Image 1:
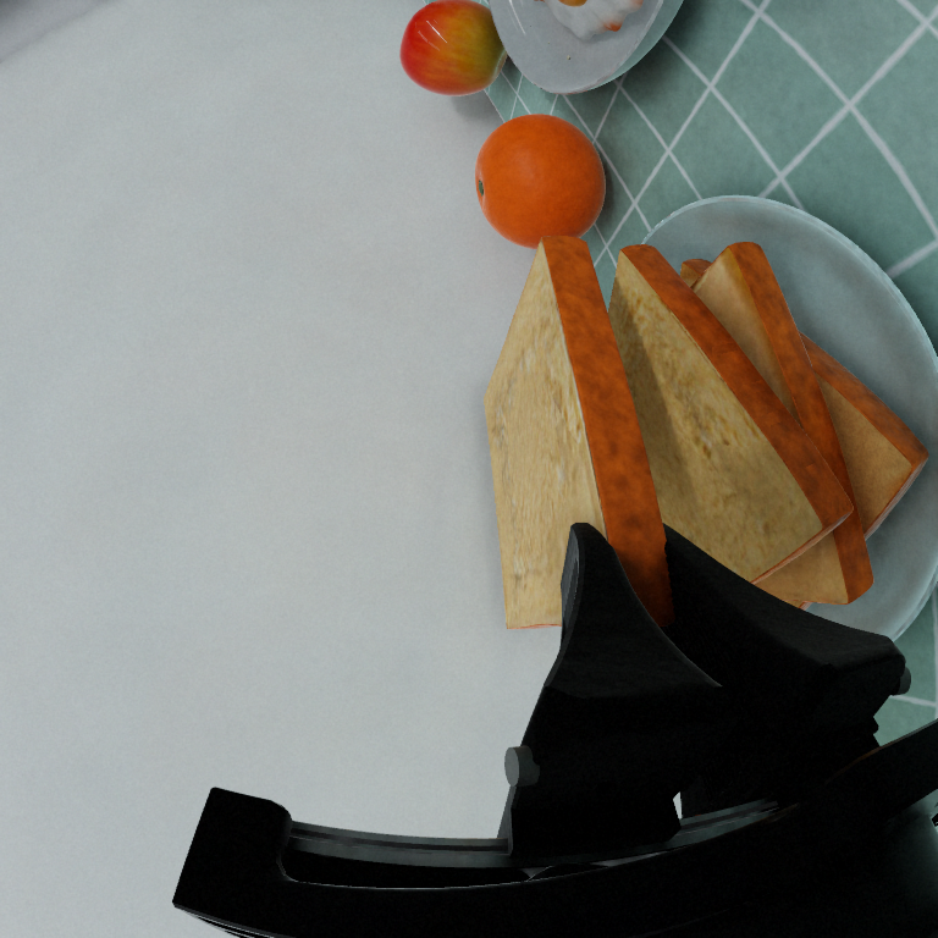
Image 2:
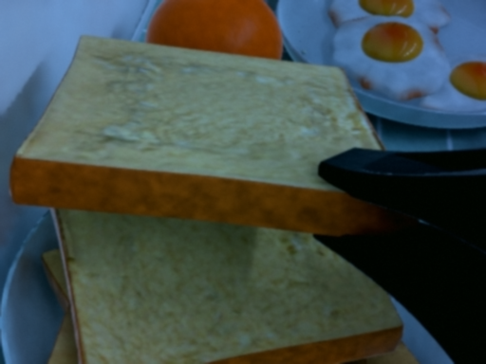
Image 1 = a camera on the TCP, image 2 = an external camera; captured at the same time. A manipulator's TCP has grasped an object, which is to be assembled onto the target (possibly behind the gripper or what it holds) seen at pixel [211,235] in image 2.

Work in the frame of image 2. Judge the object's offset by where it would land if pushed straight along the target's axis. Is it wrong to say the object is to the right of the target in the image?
Yes

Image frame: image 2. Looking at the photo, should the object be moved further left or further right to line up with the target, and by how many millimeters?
Further right, 1.9 mm

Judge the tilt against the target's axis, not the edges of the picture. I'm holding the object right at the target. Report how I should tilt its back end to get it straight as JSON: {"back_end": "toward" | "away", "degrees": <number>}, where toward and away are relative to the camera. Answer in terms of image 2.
{"back_end": "toward", "degrees": 14}

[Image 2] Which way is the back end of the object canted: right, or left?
It's canted right.

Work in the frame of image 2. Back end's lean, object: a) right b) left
a

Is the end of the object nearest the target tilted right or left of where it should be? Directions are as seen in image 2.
left

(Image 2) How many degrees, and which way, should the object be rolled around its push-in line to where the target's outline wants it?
15° counterclockwise.

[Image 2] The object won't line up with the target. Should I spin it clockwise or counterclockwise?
Spin it 15° counterclockwise.

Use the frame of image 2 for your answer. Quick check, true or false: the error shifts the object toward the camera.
False
